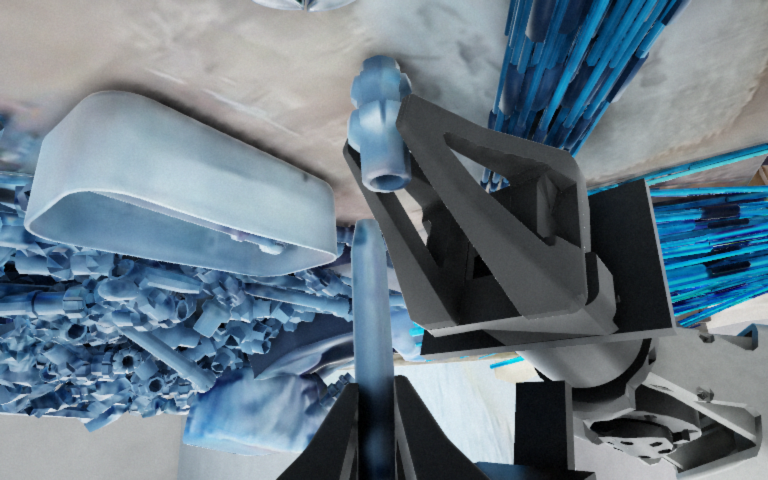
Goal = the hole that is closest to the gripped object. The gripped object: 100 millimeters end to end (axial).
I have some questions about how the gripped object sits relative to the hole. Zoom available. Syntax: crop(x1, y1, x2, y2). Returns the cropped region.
crop(220, 120, 470, 370)
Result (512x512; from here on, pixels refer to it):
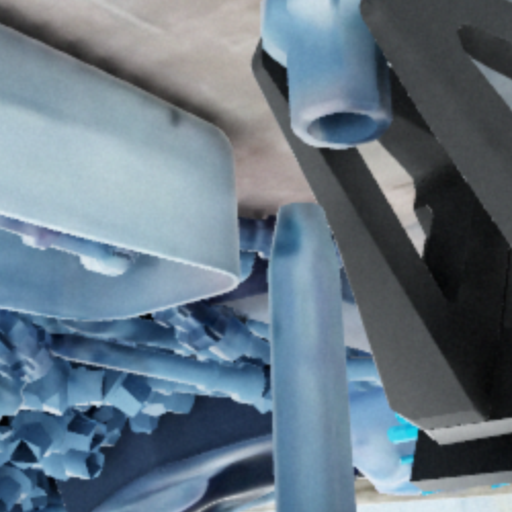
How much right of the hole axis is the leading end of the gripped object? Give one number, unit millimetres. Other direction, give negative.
-7.1
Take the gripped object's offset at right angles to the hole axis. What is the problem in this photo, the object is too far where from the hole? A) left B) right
A
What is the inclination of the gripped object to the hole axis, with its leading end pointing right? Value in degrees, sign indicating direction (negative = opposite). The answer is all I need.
0
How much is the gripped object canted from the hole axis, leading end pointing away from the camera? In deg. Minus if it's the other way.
1
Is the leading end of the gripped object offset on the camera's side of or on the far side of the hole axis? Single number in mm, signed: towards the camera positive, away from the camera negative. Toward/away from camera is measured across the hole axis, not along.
-2.5
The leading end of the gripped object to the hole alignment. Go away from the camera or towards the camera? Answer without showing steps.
towards
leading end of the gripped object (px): [300, 210]
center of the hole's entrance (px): [342, 128]
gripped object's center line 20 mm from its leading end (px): [307, 343]
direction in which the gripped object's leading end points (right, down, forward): [-0.06, -0.94, 0.32]
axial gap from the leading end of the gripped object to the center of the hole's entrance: 11.7 mm
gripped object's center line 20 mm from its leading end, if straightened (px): [308, 343]
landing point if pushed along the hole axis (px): [296, 138]
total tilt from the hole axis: 1°
